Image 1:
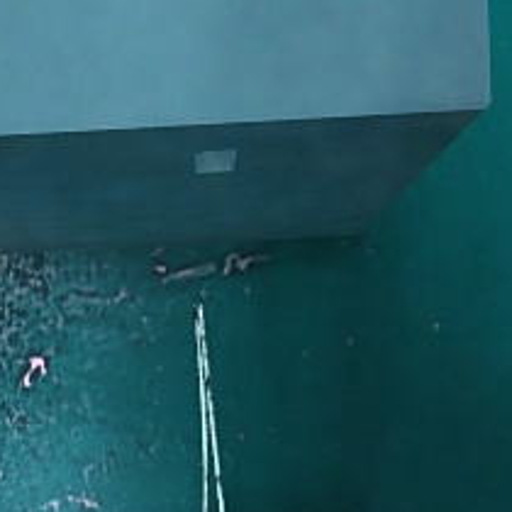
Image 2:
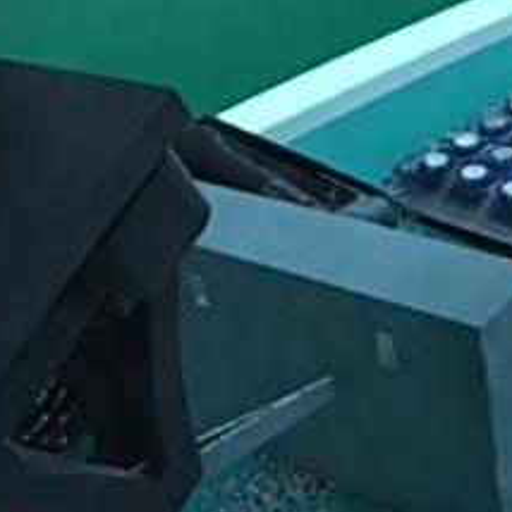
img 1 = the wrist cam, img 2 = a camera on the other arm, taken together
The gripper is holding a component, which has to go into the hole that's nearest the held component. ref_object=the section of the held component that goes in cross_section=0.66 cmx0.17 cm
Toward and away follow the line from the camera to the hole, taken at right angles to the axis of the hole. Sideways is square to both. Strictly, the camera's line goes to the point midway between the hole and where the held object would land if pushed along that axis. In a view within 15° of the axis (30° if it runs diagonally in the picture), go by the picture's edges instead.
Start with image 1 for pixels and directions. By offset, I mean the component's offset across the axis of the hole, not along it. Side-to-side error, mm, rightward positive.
-3.4 mm
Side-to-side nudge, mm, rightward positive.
3.4 mm
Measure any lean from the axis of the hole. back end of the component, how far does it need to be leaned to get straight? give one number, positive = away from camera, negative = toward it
+15°
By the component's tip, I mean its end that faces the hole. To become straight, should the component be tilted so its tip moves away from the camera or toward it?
It should be tilted so its tip moves toward the camera.
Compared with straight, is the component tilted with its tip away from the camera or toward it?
It's tilted with its tip away from the camera.
